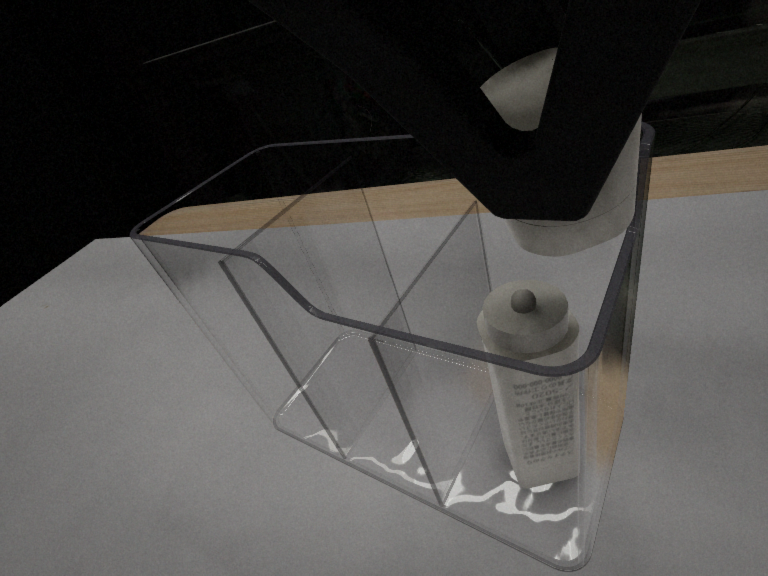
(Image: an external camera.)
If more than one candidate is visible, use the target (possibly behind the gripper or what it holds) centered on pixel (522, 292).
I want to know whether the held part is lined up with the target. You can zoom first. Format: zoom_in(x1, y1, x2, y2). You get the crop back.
zoom_in(460, 140, 650, 330)
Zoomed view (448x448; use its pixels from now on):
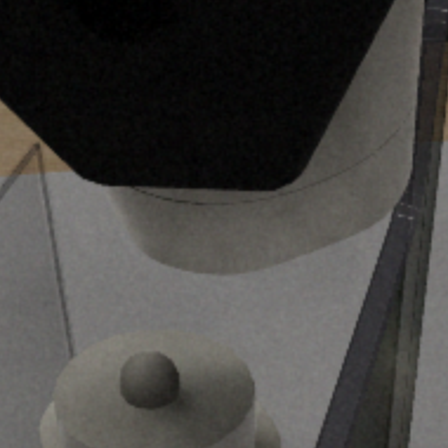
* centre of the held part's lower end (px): x=246, y=167
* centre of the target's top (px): x=147, y=360
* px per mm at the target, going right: 10.8
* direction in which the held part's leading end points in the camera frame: [0.36, 0.61, 0.71]
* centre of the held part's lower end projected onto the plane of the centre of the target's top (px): x=250, y=341
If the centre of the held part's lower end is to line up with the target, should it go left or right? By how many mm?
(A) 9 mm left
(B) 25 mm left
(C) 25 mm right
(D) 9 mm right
A
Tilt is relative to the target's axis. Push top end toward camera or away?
away
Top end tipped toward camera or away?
toward
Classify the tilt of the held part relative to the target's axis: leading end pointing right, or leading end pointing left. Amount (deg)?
right, 3°
